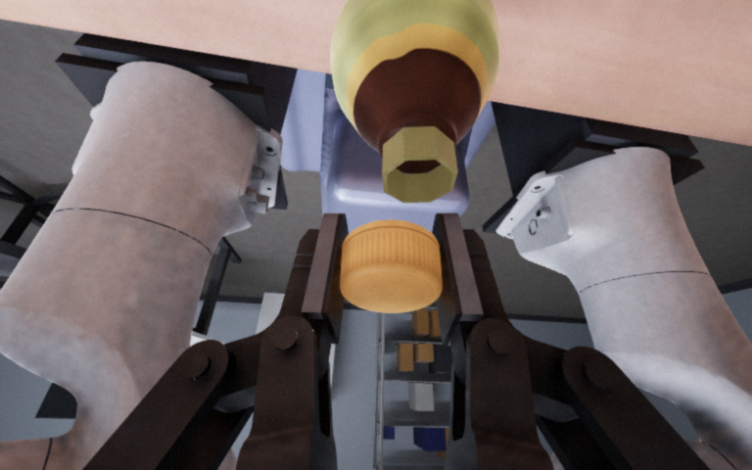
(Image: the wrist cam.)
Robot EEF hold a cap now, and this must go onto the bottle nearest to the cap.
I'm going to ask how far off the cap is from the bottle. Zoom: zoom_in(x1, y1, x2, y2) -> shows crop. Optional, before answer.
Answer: zoom_in(290, 130, 520, 360)
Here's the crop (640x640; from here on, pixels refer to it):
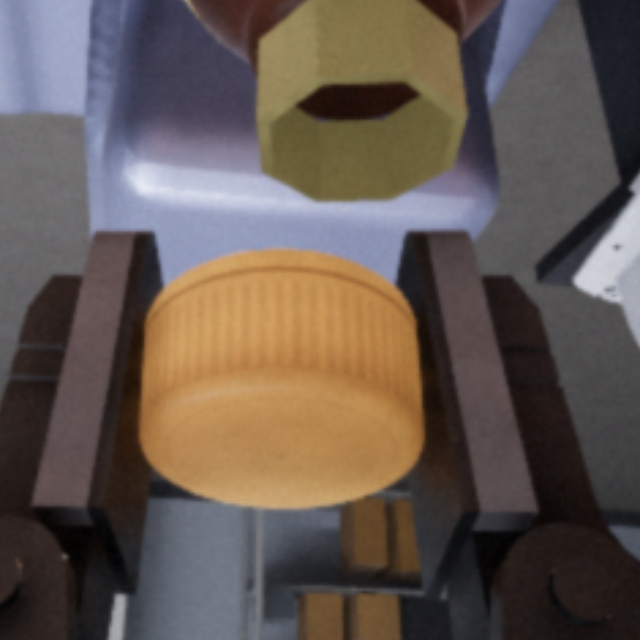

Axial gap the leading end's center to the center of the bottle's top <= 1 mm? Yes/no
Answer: No
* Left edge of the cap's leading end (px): (148, 334)

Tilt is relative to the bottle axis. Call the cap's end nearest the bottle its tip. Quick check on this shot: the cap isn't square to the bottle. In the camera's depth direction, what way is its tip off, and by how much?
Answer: Away from the camera, 10.5°

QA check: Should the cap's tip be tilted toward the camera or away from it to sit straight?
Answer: The tip should be tilted 10.5° toward the camera.
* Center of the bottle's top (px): (358, 145)

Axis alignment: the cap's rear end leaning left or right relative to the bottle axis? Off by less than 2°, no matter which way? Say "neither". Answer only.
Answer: neither

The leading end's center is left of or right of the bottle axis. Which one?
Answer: Left
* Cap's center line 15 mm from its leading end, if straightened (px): (278, 454)

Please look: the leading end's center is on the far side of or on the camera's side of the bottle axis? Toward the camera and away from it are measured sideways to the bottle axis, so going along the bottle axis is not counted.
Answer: Far side

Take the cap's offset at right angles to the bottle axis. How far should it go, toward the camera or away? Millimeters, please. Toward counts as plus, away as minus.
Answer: +6.8 mm
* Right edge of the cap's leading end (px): (414, 327)
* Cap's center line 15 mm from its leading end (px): (279, 445)
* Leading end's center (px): (279, 331)
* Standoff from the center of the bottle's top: 21.9 mm
